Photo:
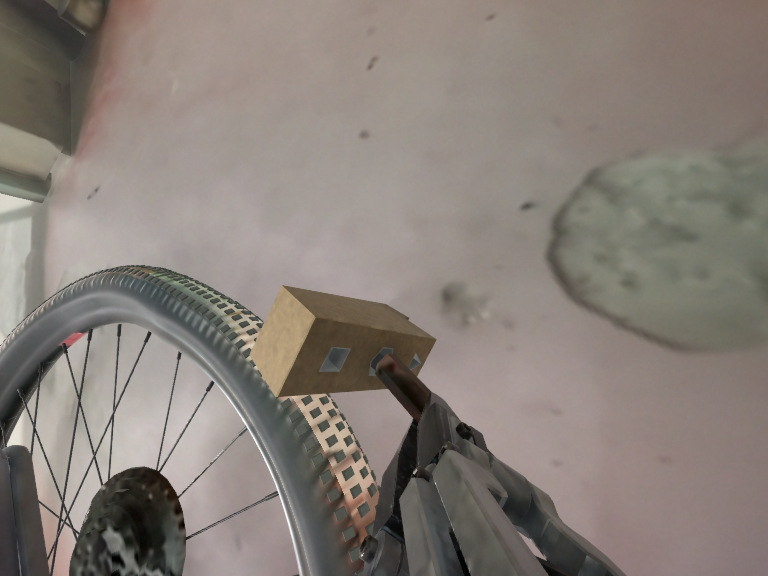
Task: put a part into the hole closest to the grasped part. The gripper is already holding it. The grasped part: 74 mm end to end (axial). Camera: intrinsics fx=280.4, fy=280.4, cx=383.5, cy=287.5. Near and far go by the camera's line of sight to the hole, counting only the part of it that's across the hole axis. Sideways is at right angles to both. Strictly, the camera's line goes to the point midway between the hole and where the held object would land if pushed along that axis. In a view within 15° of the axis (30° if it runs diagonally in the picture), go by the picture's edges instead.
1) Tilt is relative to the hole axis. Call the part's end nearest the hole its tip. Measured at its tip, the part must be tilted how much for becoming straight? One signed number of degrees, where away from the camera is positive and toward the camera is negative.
+3.7°
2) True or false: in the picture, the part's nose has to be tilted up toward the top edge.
False
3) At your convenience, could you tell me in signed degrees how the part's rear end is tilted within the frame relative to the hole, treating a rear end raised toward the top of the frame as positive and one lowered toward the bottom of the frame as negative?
-3.8°
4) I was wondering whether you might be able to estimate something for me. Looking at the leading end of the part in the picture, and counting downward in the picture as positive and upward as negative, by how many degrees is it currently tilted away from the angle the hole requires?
-3.8°
